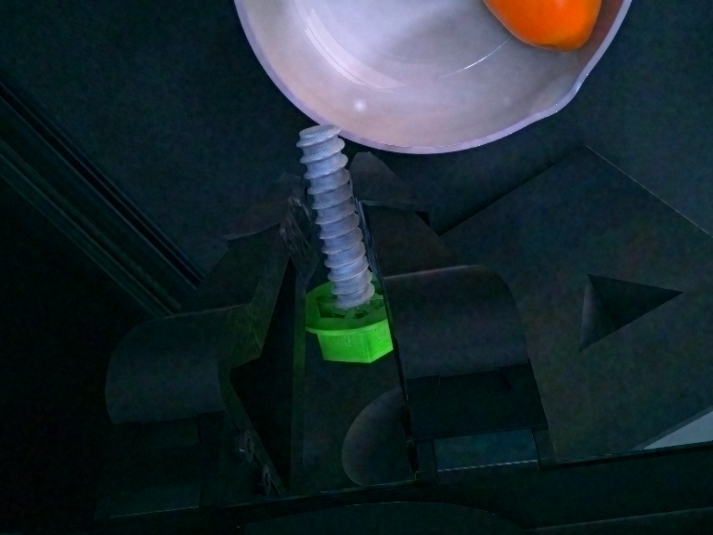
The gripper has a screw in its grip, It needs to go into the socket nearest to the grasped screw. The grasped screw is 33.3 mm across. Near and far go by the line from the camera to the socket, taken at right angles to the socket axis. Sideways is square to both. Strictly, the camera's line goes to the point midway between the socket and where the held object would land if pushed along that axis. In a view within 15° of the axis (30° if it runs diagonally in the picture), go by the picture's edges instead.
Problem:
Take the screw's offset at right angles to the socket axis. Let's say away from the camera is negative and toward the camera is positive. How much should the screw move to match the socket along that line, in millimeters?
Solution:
+5.1 mm
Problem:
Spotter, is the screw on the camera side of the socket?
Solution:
No
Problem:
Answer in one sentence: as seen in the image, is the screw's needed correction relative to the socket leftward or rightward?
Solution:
Its needed correction is leftward.
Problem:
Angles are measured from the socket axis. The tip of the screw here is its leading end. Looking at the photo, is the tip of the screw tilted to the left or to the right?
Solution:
To the left.
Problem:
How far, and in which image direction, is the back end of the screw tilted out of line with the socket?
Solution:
23° to the right
